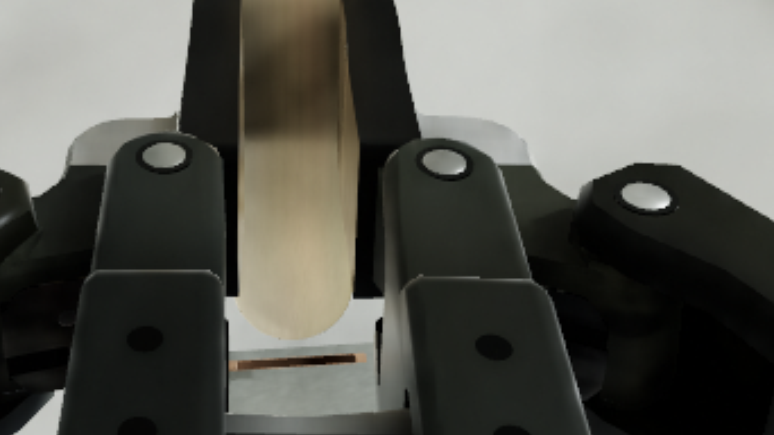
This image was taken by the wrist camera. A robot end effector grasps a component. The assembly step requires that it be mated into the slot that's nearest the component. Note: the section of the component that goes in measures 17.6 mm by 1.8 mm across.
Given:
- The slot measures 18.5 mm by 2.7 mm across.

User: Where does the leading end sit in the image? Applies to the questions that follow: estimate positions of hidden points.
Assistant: [292, 337]

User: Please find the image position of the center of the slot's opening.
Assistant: [295, 362]

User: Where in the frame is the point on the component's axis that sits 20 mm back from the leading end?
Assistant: [292, 212]

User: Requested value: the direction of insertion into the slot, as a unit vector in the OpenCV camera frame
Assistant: [0.09, 0.97, 0.23]

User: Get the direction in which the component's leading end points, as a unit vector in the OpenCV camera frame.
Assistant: [0.01, 0.97, 0.26]

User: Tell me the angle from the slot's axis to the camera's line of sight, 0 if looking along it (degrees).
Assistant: 61

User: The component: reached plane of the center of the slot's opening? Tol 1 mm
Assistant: No

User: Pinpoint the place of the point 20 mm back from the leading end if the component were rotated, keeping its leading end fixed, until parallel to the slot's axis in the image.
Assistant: [282, 211]

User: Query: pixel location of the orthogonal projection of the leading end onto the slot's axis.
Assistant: [292, 321]

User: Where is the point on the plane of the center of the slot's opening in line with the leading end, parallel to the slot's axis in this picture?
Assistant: [295, 379]

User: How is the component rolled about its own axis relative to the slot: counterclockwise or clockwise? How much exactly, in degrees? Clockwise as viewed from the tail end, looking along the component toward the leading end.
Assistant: 1° counterclockwise

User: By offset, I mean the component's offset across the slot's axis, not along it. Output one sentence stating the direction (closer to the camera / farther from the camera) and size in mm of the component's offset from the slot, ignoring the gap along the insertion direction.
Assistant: The component is 5.2 mm closer to the camera.

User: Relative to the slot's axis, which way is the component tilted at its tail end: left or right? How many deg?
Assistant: 4° right

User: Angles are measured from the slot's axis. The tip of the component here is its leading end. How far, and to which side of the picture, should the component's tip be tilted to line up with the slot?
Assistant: 4° to the right
